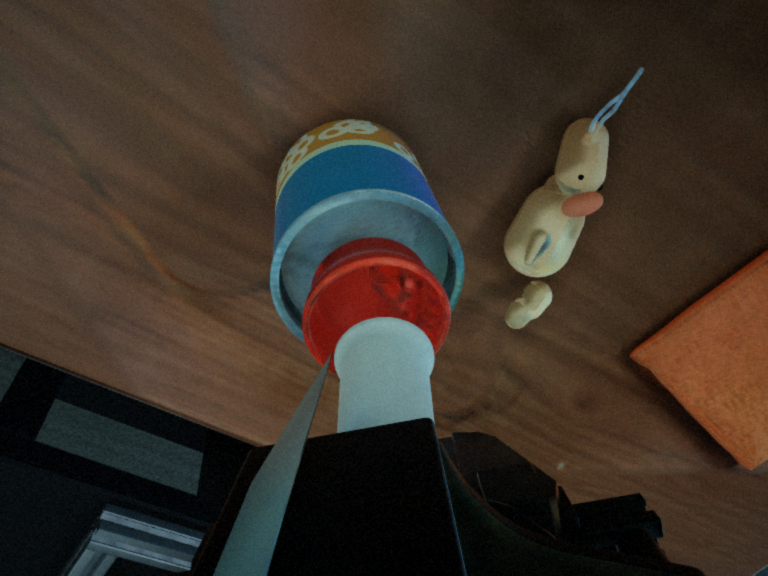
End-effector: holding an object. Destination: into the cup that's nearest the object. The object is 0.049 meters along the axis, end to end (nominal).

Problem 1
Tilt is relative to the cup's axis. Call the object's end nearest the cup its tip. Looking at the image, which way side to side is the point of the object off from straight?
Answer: Right
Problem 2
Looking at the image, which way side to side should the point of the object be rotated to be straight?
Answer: Left
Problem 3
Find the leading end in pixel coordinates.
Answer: (384, 356)
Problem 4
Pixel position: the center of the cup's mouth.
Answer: (377, 325)
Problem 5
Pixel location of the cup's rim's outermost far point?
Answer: (388, 376)
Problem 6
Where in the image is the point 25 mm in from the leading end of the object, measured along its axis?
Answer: (385, 416)
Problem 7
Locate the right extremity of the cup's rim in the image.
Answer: (444, 311)
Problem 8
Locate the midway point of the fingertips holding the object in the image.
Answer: (389, 469)
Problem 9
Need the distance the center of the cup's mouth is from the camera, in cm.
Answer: 19.8 cm
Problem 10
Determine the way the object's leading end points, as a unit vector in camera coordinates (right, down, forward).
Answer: [-0.02, -0.53, 0.85]
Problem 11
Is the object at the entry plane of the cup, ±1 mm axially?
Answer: No
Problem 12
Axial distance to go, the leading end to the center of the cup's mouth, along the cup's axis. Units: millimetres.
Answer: 16.3 mm
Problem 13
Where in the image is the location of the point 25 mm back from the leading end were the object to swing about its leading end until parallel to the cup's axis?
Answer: (396, 415)
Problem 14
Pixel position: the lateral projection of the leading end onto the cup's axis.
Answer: (384, 356)
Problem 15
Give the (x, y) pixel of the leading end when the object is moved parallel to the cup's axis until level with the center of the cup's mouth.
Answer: (377, 325)
